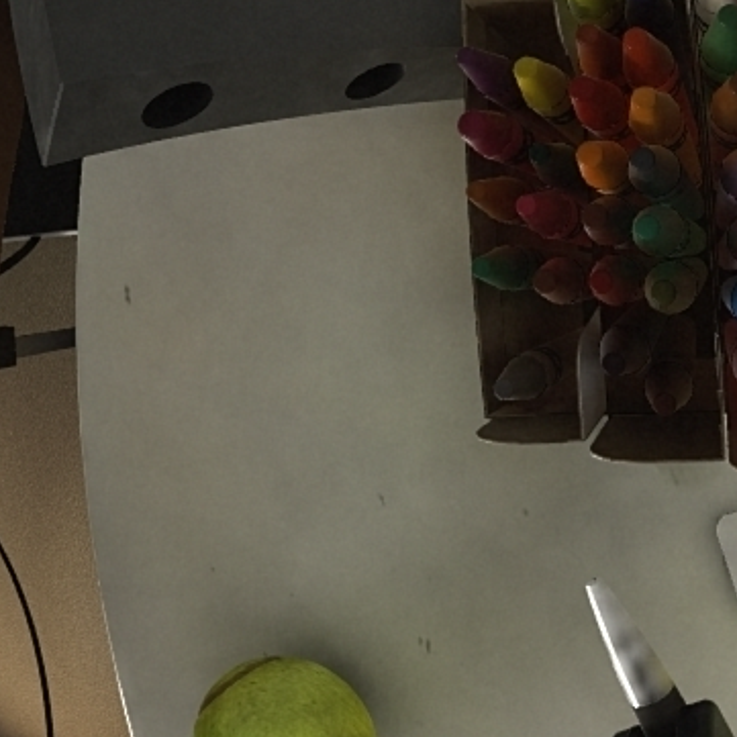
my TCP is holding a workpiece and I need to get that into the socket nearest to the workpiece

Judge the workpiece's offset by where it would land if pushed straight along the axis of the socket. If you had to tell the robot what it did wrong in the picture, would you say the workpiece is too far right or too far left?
I'd say it's too far left.
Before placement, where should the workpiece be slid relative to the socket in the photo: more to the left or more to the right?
It should be slid more to the right.
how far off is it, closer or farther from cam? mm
closer, 9.9 mm
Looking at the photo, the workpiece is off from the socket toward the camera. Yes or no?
Yes
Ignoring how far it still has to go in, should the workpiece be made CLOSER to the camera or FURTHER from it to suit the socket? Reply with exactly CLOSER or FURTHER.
FURTHER
